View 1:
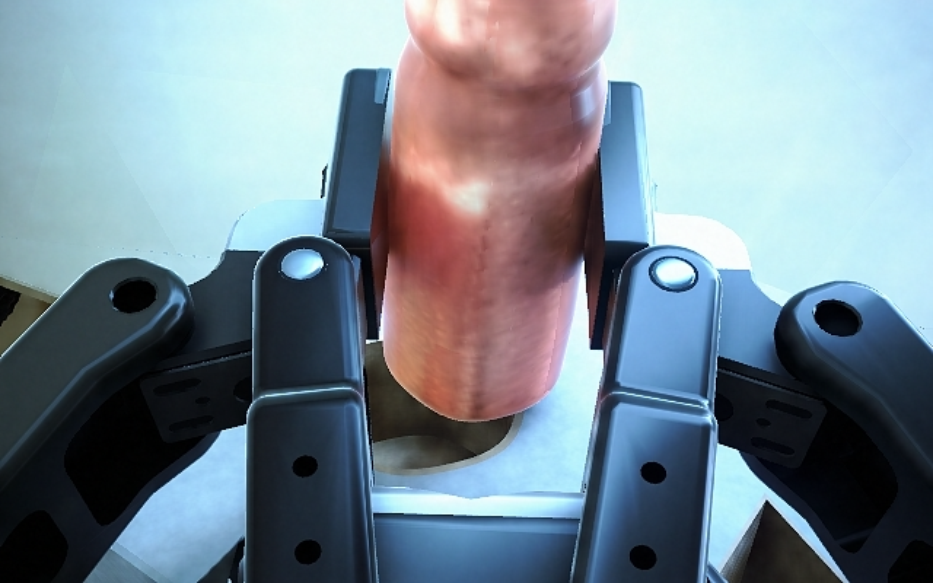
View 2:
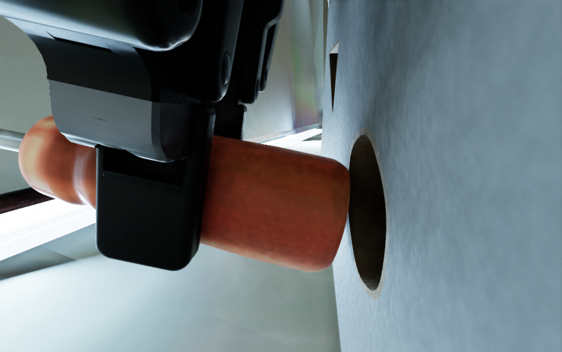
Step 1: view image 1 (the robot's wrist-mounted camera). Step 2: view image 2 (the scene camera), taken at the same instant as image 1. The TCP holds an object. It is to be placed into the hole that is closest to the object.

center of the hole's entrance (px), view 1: x=417, y=396
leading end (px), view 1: x=474, y=356
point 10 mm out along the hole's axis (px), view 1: x=418, y=353
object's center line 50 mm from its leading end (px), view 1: x=495, y=151
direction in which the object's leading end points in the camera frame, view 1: [-0.06, 0.65, 0.76]
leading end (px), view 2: x=336, y=217
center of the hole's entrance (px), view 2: x=361, y=209
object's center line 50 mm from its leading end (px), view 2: x=170, y=179
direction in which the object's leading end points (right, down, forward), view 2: [0.98, 0.22, -0.03]
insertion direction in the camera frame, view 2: [1.00, -0.03, -0.08]
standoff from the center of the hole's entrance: 5 mm
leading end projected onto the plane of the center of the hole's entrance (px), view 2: x=352, y=217
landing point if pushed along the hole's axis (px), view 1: x=472, y=376
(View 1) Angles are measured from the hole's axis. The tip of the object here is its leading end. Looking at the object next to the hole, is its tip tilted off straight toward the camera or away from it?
Its tip is tilted off away from the camera.
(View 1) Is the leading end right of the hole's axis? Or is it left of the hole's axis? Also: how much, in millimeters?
right, 10 mm
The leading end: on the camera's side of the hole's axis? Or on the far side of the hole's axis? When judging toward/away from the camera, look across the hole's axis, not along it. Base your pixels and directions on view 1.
far side
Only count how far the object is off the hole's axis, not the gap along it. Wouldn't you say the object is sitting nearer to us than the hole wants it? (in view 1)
No
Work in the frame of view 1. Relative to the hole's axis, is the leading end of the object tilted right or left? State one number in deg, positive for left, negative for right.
1
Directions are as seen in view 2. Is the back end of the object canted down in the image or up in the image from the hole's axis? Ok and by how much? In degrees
up, 14°
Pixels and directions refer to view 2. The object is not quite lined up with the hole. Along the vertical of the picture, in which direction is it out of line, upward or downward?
Downward
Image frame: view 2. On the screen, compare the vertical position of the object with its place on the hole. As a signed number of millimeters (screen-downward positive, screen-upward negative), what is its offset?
+2 mm
